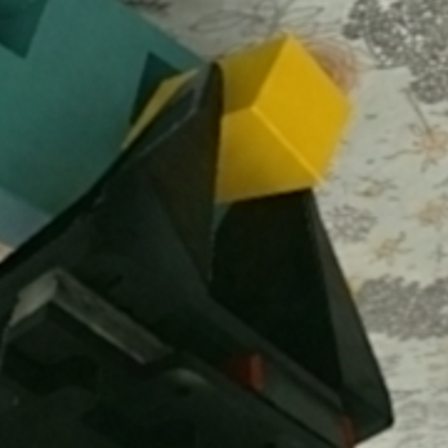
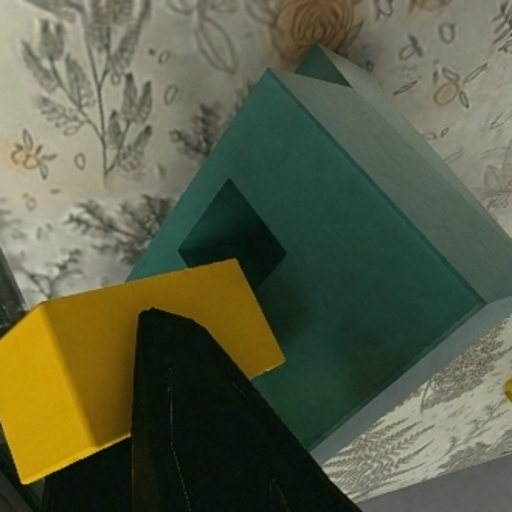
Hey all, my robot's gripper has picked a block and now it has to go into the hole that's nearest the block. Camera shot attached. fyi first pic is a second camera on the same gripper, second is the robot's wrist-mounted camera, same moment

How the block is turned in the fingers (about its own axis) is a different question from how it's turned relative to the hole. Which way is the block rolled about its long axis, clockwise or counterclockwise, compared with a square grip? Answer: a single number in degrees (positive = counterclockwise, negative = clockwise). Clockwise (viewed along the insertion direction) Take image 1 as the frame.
-3

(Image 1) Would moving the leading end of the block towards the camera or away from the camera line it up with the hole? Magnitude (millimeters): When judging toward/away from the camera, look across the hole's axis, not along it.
away, 16.4 mm

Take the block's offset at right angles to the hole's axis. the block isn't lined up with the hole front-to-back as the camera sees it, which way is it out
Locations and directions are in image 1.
forward, toward the camera

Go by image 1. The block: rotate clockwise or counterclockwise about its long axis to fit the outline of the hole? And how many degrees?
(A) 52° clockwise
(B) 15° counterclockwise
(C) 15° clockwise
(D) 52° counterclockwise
B

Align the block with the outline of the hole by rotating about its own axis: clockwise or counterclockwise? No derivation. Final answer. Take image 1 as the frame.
counterclockwise

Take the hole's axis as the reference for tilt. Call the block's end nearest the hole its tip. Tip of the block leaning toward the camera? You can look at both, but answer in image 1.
No

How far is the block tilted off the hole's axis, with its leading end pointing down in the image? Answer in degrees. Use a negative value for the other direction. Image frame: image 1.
-2
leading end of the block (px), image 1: [173, 145]
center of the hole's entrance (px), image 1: [173, 107]
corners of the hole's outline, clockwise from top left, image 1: [148, 49], [213, 93], [197, 164], [128, 123]
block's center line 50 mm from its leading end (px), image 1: [307, 107]
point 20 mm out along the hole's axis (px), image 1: [218, 89]
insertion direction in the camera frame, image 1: [-0.63, 0.30, 0.71]
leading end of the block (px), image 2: [224, 330]
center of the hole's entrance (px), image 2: [227, 251]
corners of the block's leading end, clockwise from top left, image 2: [169, 304], [238, 256], [288, 360], [211, 398]
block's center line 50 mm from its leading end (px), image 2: [29, 398]
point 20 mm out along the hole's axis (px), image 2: [168, 257]
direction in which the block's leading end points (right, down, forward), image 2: [0.67, -0.10, 0.73]
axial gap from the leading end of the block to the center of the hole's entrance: 11.9 mm
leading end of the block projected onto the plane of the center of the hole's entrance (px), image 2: [257, 322]
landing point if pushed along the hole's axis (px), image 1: [146, 154]
